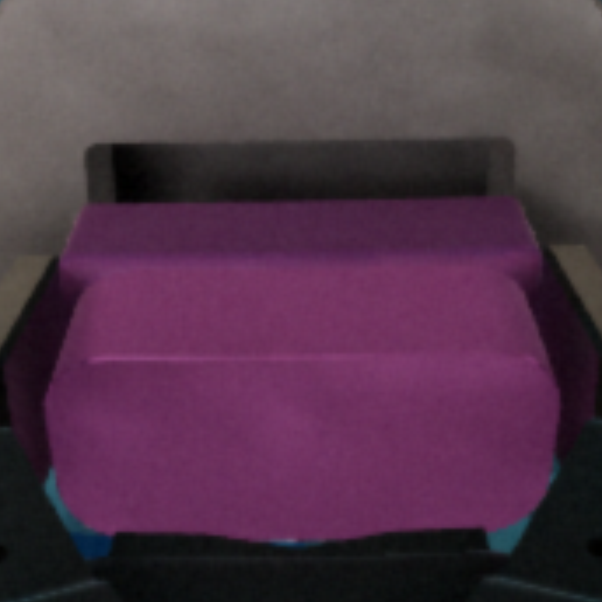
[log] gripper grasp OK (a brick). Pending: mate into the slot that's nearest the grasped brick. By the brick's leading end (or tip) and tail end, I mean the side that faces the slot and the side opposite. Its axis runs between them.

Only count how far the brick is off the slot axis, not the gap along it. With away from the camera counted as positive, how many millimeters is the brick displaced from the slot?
6 mm

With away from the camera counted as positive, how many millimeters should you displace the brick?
-6 mm

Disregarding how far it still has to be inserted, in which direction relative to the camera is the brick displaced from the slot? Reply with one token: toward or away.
away

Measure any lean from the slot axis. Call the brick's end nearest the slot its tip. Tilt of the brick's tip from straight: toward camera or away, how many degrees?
Toward, 3°
